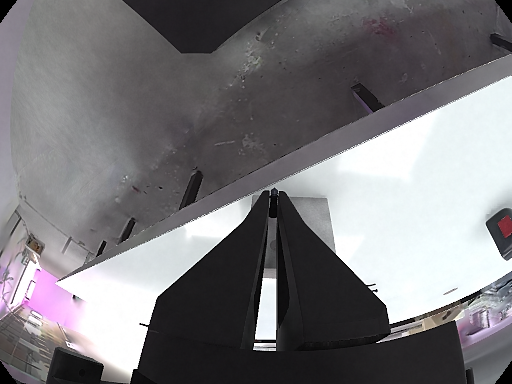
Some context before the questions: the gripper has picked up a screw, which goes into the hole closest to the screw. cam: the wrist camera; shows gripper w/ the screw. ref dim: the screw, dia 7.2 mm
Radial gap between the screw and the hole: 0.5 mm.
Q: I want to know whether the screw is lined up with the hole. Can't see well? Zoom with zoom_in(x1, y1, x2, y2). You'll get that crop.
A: zoom_in(190, 130, 310, 250)
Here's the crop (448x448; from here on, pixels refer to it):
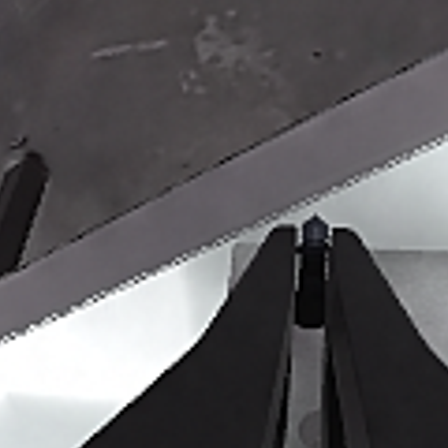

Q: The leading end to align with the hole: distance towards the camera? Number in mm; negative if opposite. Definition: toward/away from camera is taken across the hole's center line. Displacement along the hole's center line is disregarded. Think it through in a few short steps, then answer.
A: Leading end at [309, 308], hole at [322, 430]
Gap along the axis ≈ 29.1 mm
Pushed straight in, it lands at [302, 414]
Its miss has a component of 14.1 px further from the camera
Scale that way ≈ 5.15 px/mm
Offset = 14.1 / 5.15 = 2.7 mm
Answer: 2.7

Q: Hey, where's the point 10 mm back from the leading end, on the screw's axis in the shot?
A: [312, 262]

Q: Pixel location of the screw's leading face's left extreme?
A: [283, 306]

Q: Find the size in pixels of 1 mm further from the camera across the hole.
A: 5.2

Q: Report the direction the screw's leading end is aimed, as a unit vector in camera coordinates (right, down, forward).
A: [0.02, 0.68, 0.74]

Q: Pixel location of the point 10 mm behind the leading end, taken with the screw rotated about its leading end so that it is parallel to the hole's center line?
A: [312, 261]
